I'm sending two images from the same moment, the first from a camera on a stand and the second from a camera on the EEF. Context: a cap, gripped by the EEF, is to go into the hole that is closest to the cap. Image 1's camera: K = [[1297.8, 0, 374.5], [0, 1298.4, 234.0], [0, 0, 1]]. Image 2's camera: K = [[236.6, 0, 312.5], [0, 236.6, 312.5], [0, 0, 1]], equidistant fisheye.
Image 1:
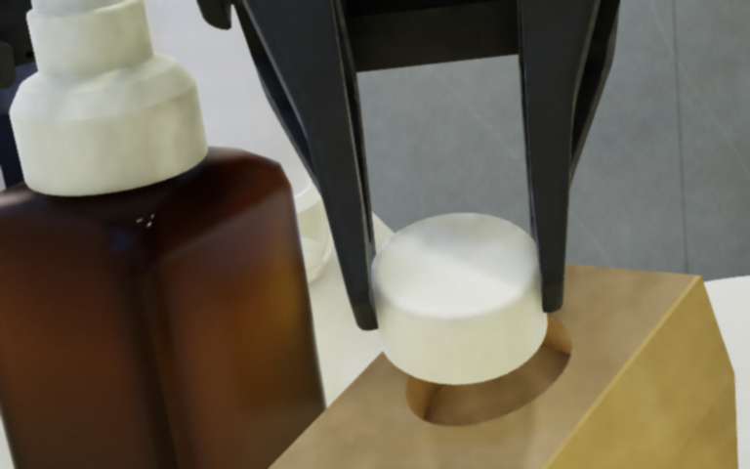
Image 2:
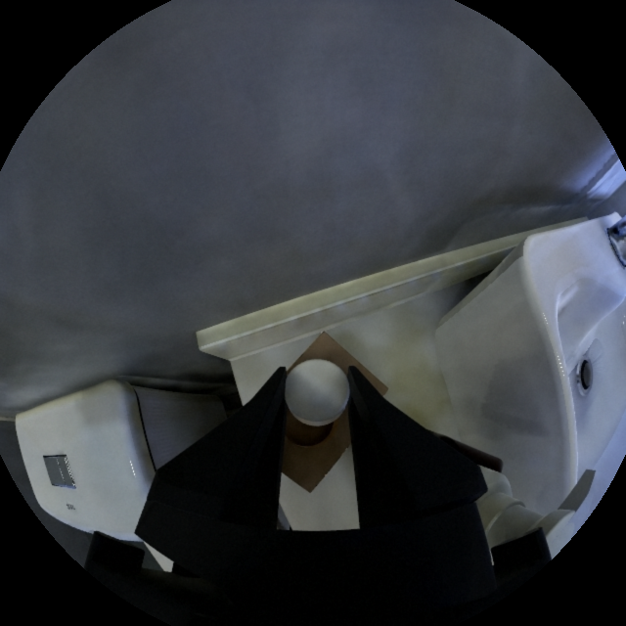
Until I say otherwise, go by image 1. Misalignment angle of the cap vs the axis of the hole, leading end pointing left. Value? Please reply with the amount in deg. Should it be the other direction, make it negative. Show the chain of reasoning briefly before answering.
Leading end at (462, 325)
10 mm back along its center line: (457, 283)
If it were straight, that would be at (442, 281)
The difference has a component of 13.2 px right
At about 5.67 px/mm, that's 13.2 / 5.67 = 2.3 mm
Its tail end leans asin(2.3 / 10) = 13° that way, so its leading end points left
So: 13
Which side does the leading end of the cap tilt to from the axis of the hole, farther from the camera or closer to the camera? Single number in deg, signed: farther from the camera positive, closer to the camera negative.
12
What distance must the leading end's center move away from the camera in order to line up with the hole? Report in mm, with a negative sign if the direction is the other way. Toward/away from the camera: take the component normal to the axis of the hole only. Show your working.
Image 1: leading end at (462, 325), hole at (487, 366)
Image 2: leading end at (316, 396), hole at (310, 418)
Let g be the gap along the axis, d the offset away from image 1's camera, and s the offset to the right in image 1
s ≈ -1.2 mm
In image 1 it looks 8.5 mm out along the axis: 0.84 g + 0.54 d = 8.5
In image 2 it looks -11.5 mm across the axis (down is positive): 0.98 d + 0.18 s = -11.5
Solving: g = 17.5 mm, d = -11.5 mm
So: 11.5
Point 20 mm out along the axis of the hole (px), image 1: (450, 284)
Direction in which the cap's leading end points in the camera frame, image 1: [0.12, 0.79, 0.60]
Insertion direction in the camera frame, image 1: [0.38, 0.82, 0.43]
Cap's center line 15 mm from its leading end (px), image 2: (316, 388)
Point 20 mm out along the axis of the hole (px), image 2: (320, 418)
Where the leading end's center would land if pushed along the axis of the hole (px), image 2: (308, 399)
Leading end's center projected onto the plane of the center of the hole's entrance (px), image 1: (495, 399)
